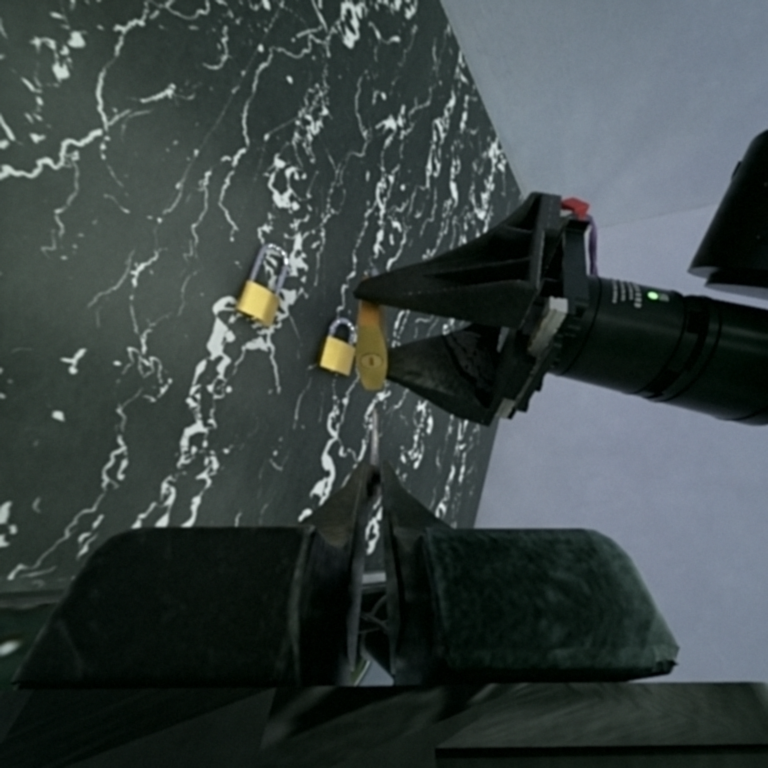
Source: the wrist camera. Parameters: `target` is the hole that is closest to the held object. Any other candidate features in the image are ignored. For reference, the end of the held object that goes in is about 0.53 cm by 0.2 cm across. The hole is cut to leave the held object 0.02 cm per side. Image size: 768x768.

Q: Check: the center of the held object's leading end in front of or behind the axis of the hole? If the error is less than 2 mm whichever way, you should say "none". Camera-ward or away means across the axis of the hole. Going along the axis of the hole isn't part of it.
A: Behind

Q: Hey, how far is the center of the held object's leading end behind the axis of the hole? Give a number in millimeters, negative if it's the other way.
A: 3.4

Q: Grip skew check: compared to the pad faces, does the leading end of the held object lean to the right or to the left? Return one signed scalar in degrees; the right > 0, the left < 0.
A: 0.7

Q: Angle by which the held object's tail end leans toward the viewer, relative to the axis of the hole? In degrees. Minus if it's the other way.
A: -21.7

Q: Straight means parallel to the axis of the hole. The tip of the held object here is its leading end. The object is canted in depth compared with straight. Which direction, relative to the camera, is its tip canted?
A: Toward the camera

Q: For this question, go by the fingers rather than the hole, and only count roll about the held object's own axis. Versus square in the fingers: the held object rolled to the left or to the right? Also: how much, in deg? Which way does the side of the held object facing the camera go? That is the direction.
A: Hard to tell from this view: somewhere between 25.0 degrees left and 8.0 degrees right. I'd look again from closer, or from another side.

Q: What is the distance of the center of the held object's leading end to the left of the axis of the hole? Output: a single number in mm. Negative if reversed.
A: -2.7

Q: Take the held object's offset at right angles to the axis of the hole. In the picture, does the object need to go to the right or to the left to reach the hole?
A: It needs to go to the left.

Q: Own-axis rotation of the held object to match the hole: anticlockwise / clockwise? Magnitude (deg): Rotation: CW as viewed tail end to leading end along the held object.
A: Hard to tell from this view: somewhere between 17.0 degrees clockwise and 16.0 degrees anticlockwise. I'd look again from closer, or from another side.

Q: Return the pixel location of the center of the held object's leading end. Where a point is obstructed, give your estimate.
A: (375, 409)

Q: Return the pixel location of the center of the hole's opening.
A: (371, 361)

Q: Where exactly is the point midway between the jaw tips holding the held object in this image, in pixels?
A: (373, 455)

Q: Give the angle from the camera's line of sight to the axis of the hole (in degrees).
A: 47.8

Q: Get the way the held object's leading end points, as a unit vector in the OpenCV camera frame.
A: [0.01, -0.96, 0.28]

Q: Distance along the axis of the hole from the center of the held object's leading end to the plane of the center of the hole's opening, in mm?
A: 26.4 mm

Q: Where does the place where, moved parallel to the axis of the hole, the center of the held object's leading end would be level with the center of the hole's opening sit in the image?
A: (376, 366)

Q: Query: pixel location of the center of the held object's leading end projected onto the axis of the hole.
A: (369, 404)
